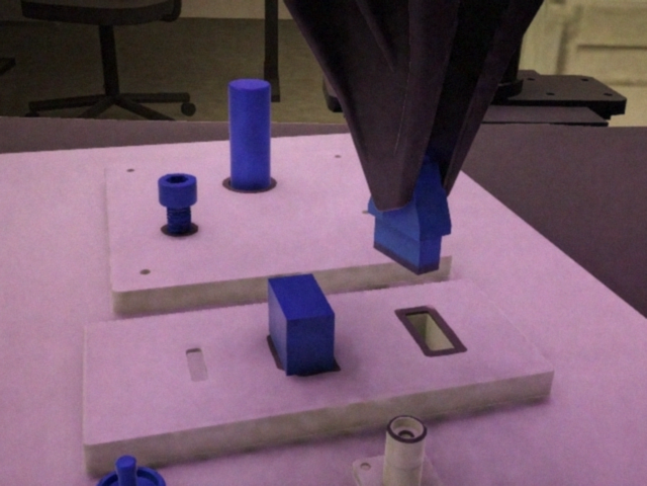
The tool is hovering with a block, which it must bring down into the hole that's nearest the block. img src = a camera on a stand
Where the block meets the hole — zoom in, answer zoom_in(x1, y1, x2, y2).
zoom_in(230, 120, 540, 430)
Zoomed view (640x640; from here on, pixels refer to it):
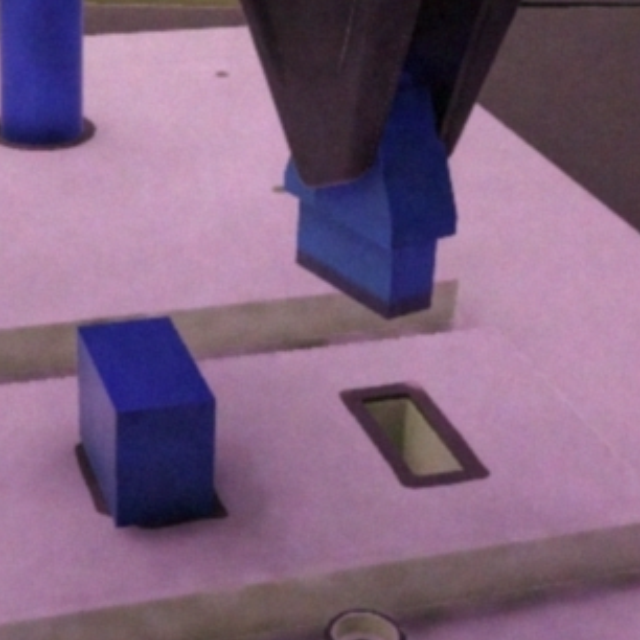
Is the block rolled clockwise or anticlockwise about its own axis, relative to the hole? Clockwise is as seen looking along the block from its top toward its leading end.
anticlockwise
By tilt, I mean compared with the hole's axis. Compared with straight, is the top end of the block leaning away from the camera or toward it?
Away
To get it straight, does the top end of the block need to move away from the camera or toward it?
Toward
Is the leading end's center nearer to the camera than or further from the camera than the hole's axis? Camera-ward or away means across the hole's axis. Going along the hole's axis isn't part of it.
nearer
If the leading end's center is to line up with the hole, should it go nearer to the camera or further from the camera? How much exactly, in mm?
10 mm further
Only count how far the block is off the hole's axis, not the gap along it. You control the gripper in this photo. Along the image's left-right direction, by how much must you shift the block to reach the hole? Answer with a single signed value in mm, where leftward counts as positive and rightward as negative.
-8 mm
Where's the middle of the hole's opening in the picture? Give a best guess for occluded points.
(411, 432)
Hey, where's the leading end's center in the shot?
(361, 284)
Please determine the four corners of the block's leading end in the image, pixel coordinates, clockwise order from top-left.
(295, 262), (337, 252), (431, 308), (387, 320)
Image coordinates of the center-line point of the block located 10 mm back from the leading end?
(366, 208)
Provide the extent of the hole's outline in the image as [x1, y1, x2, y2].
[359, 391, 469, 476]
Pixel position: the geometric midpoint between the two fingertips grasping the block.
(380, 174)
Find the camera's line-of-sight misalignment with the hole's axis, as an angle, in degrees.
58
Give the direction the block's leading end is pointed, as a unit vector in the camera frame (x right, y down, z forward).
[-0.02, 0.91, 0.41]
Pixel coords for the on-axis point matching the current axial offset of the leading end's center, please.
(432, 254)
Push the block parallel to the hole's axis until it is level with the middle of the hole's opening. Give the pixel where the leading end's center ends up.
(344, 467)
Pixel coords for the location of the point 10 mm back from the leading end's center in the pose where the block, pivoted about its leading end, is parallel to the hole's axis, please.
(368, 209)
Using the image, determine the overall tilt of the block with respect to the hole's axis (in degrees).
2
